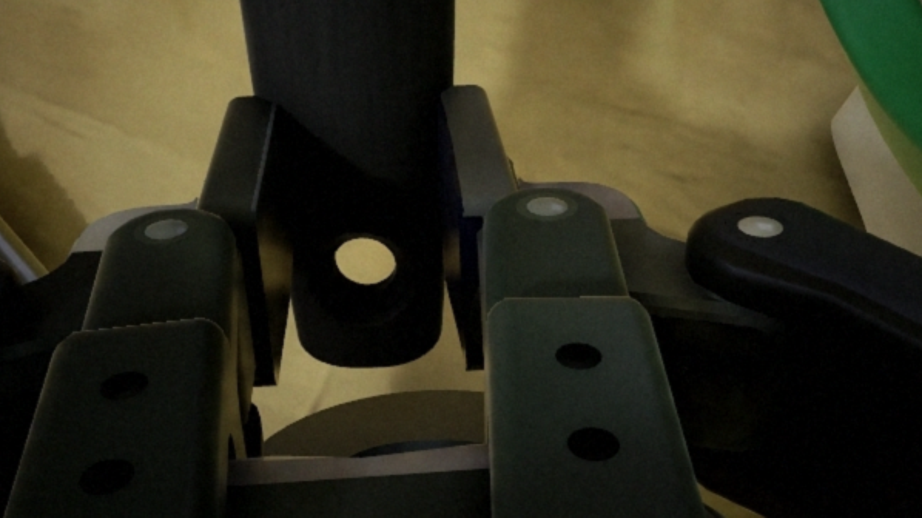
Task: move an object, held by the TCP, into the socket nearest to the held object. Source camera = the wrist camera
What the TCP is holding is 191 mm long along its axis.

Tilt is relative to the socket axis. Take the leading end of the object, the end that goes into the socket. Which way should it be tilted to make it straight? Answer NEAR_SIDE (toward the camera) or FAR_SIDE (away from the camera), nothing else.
NEAR_SIDE
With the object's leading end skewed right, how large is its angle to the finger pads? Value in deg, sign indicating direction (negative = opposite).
0
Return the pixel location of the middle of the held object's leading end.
(371, 352)
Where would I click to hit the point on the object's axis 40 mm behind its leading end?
(354, 85)
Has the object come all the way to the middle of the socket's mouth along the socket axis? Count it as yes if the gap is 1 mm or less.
No
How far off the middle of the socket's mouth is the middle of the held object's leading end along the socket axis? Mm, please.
20.6 mm
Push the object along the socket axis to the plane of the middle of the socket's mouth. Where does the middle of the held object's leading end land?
(378, 478)
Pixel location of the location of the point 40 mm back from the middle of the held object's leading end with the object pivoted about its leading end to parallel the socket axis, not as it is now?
(355, 79)
